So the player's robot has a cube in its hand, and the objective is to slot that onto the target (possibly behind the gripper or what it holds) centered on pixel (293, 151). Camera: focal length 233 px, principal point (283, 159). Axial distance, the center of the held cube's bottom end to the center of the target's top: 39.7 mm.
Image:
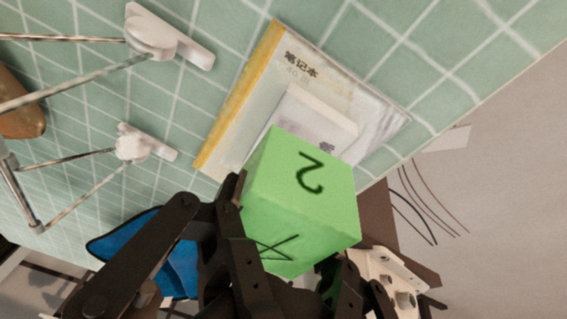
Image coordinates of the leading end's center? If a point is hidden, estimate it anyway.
(288, 173)
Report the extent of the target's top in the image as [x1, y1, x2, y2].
[237, 84, 366, 196]
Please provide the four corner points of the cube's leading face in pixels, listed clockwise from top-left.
(275, 118), (352, 165), (297, 213), (232, 180)
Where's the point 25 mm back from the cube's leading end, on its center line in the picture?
(284, 196)
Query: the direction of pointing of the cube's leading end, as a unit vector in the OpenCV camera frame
[0.13, -0.63, 0.77]
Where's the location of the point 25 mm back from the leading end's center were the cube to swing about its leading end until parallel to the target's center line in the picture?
(282, 198)
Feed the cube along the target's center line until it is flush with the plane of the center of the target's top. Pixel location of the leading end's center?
(295, 142)
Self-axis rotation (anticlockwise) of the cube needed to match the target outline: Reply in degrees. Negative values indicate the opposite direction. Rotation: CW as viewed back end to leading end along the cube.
3
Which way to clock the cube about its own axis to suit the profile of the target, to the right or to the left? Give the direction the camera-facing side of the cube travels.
left
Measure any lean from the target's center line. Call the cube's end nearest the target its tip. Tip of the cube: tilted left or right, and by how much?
Left by 2°
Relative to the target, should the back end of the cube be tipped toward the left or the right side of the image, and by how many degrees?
Toward the left side, 2 degrees
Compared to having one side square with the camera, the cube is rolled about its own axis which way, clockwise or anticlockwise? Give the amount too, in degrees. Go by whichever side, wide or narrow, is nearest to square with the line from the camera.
25 degrees clockwise
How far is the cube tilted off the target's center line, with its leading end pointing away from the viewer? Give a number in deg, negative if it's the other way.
5
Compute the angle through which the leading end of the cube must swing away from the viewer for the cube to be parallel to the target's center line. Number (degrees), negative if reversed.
-5
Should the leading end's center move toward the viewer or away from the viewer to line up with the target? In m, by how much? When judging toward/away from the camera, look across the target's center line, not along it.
0.0118 m away
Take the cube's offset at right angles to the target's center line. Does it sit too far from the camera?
No.
